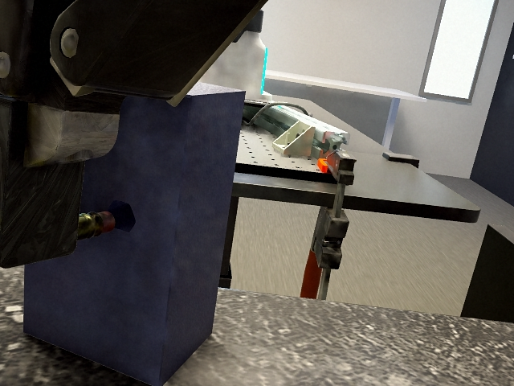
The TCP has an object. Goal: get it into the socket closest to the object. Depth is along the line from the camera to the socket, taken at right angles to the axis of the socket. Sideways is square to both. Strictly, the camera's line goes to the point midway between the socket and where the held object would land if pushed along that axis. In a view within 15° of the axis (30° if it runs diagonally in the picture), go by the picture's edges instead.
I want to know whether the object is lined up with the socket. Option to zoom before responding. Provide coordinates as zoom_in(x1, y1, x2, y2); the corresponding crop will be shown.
zoom_in(70, 170, 170, 270)
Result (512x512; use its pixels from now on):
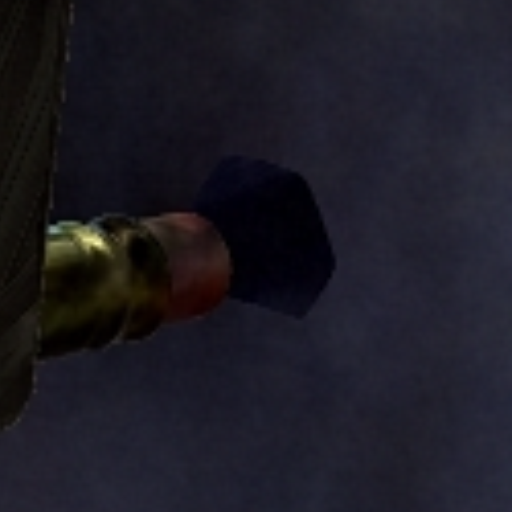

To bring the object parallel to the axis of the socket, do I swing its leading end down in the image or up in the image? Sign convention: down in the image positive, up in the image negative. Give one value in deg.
-9

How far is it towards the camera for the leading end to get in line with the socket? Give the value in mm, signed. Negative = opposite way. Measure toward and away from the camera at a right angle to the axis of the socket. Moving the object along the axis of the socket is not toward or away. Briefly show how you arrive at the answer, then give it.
Leading end at (199, 263), socket at (259, 243)
Gap along the axis ≈ 3.7 mm
Pushed straight in, it lands at (238, 247)
Its miss has a component of 20.9 px farther from the camera
Scale that way ≈ 13.43 px/mm
Offset = 20.9 / 13.43 = 1.6 mm
Answer: 1.6

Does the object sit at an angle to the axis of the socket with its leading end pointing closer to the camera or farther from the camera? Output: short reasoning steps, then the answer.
Leading end at (199, 263)
10 mm back along its center line: (61, 292)
If it were straight, that would be at (84, 312)
The difference has a component of 14.5 px farther from the camera
At about 14.02 px/mm, that's 14.5 / 14.02 = 1.0 mm
Its tail end leans asin(1.0 / 10) = 6° that way, so its leading end points closer to the camera
Answer: closer

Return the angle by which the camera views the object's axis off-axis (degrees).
48
